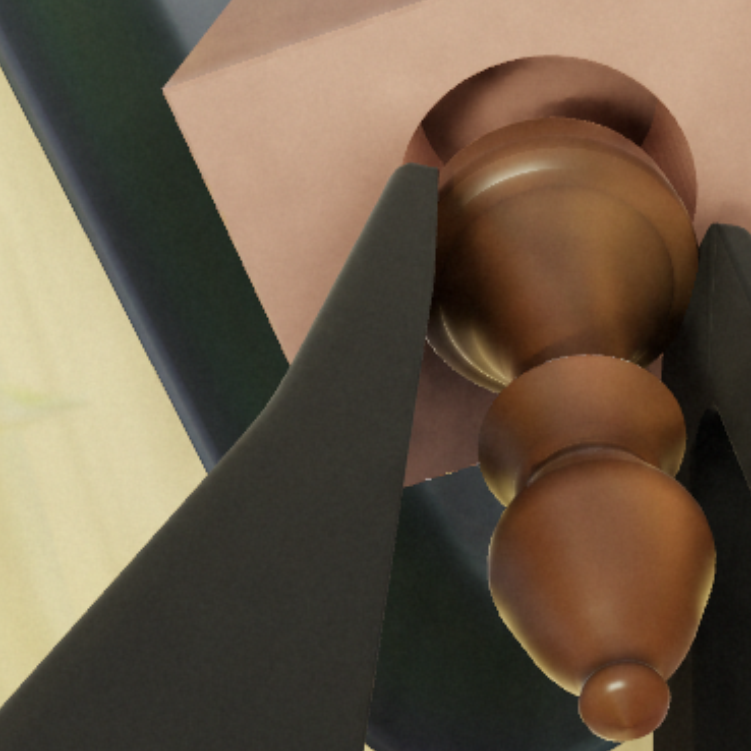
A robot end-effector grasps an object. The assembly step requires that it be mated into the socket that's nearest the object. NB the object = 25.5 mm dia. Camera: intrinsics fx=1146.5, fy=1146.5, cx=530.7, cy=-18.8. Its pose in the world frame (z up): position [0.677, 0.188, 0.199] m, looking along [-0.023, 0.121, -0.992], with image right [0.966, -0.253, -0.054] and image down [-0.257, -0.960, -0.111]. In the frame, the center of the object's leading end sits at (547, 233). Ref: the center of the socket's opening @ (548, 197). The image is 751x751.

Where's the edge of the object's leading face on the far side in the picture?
(559, 345)
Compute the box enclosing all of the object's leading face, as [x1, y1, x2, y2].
[415, 112, 678, 346]
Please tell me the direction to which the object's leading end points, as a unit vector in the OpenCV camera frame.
[-0.07, -0.30, 0.95]
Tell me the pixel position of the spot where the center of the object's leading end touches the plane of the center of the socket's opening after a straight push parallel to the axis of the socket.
(546, 216)
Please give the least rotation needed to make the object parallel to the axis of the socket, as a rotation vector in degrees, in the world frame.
[-2, -1, -1]
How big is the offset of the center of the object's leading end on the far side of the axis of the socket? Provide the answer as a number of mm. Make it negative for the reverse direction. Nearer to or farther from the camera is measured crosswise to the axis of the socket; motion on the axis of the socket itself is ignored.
2.0
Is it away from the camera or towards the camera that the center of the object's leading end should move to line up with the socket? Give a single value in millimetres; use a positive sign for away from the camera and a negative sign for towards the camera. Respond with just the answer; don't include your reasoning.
-2.0
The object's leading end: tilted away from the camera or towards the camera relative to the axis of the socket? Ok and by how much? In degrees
towards, 2°
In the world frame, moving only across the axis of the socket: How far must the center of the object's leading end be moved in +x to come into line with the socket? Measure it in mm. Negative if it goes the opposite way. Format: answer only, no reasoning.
0.7
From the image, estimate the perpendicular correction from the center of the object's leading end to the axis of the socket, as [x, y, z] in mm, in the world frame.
[0.7, 1.8, 0.7]
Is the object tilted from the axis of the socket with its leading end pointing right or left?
left
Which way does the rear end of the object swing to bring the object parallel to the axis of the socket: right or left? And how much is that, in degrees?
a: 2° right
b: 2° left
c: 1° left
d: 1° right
b
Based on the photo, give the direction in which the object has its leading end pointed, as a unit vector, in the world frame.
[-0.01, 0.42, -0.91]
